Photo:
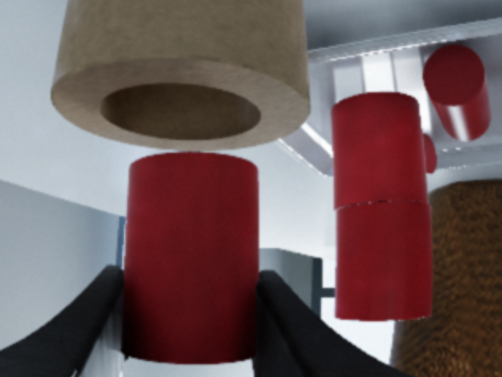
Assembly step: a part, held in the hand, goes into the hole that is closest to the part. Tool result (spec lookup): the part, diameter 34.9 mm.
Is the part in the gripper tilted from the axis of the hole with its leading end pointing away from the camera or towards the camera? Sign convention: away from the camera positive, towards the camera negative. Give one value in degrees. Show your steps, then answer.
If it were straight, the part would be seen about 77° from end-on
It's seen about 75° from end-on
Its tail end leans 77 - 75 = 2° towards the camera, so its leading end points away from the camera
So: 2
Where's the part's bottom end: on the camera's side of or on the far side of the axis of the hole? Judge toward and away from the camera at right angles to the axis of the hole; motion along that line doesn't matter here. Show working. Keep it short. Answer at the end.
Leading end at [193, 169], hole at [179, 116]
Gap along the axis ≈ 10.4 mm
Pushed straight in, it lands at [195, 133]
Its miss has a component of 15.7 px away from the camera
Scale that way ≈ 1.23 px/mm
Offset = 15.7 / 1.23 = 12.8 mm
So: Far side
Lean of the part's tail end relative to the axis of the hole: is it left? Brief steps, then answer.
Leading end at [193, 169]
30 mm back along its center line: [191, 281]
If it were straight, that would be at [187, 281]
The difference has a component of 3.6 px right
At about 3.87 px/mm, that's 3.6 / 3.87 = 0.9 mm
Its tail end leans asin(0.9 / 30) = 2° that way, so its leading end points left
So: No
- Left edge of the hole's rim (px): [100, 112]
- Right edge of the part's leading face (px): [257, 171]
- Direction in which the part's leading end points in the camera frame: [0.03, -0.94, 0.33]
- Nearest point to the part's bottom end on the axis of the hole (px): [177, 156]
